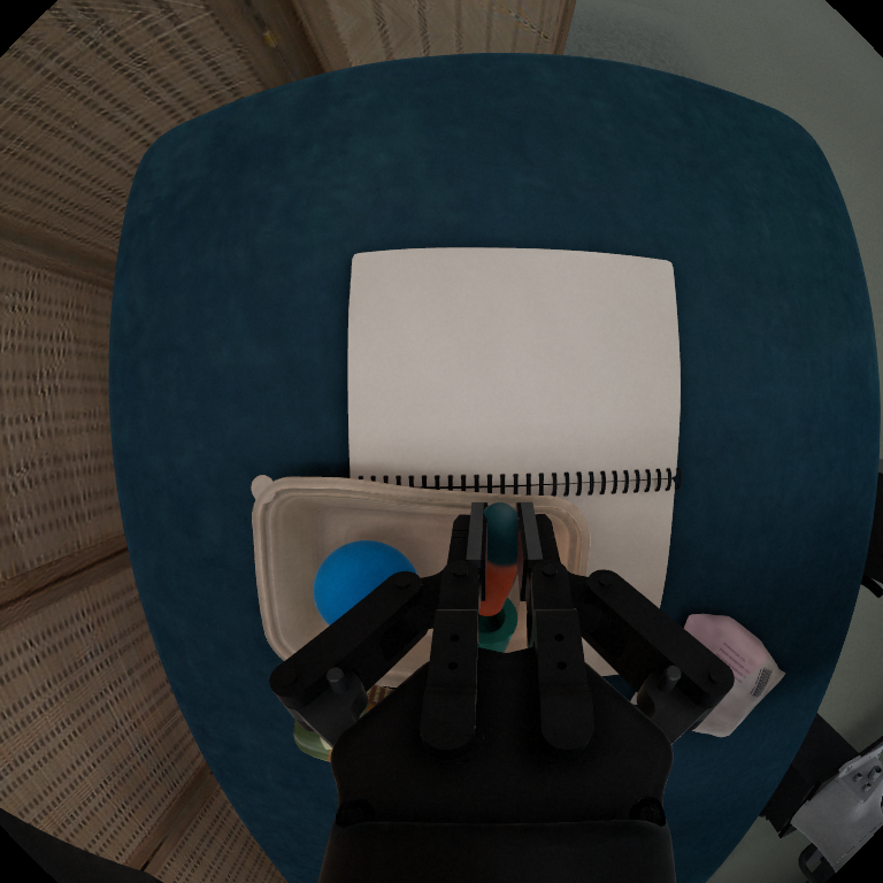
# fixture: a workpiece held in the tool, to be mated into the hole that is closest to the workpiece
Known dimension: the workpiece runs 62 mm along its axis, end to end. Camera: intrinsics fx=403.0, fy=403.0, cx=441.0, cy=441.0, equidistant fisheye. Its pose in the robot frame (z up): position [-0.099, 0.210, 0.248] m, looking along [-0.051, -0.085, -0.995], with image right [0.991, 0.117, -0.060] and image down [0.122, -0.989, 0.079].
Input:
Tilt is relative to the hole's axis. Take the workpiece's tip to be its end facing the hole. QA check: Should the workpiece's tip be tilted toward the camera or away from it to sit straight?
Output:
The tip should be tilted 3.9° away from the camera.
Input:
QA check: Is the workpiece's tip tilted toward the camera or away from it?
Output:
The tip is tilted 3.9° toward the camera.
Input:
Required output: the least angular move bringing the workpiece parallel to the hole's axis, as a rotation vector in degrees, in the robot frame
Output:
[4, -1, 1]
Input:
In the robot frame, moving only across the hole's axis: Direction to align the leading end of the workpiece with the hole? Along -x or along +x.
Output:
+x
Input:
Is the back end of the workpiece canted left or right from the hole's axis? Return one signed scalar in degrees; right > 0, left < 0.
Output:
0.6
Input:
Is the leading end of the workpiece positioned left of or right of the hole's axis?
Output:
left
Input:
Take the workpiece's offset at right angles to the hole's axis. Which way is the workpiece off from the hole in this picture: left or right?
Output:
left
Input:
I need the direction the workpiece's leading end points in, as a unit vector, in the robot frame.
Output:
[-0.02, -0.89, -0.45]
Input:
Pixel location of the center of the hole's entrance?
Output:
(484, 614)
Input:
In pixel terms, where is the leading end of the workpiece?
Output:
(484, 600)
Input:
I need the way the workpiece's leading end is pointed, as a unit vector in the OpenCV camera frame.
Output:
[-0.10, 0.84, 0.53]
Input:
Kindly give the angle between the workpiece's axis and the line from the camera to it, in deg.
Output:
37.1
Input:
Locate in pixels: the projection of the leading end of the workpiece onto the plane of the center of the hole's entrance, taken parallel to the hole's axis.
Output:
(481, 611)
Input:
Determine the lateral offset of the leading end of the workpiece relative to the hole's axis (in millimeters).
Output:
2.7
